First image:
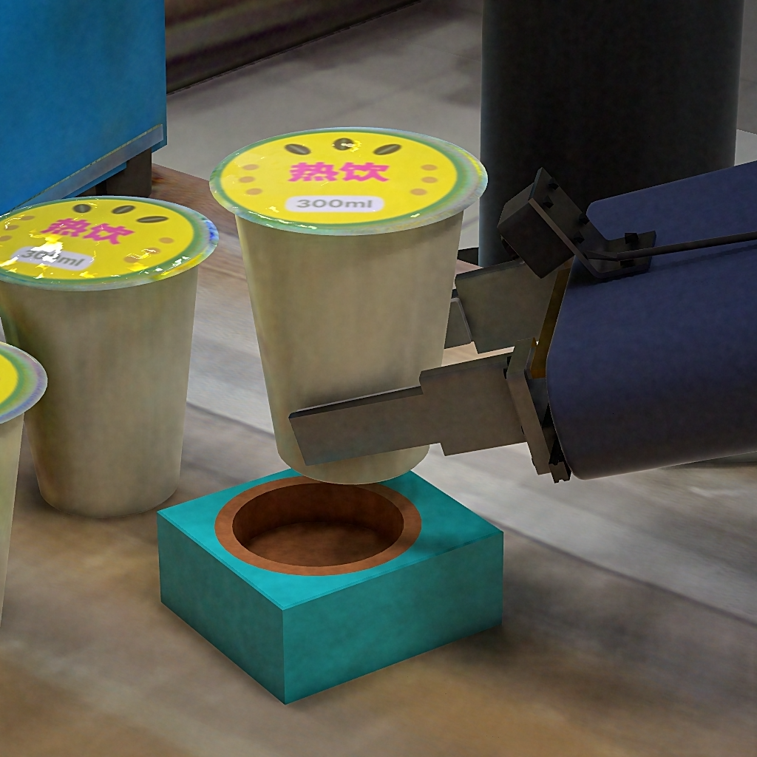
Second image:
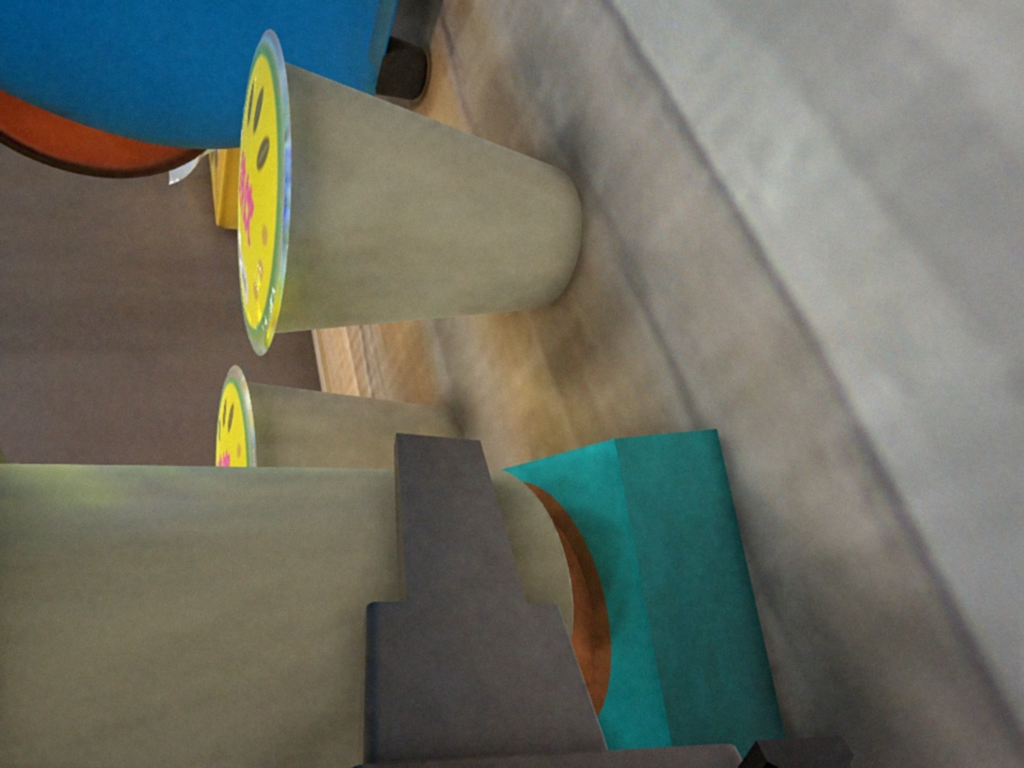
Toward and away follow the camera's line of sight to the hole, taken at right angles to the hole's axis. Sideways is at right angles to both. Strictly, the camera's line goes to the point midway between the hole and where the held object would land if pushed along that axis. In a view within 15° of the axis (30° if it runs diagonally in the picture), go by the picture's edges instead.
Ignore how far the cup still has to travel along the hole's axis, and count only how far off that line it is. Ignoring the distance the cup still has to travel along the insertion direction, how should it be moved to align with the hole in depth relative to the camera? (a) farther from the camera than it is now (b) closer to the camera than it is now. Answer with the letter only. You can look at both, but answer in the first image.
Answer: b
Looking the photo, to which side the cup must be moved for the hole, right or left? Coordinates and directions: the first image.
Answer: Left
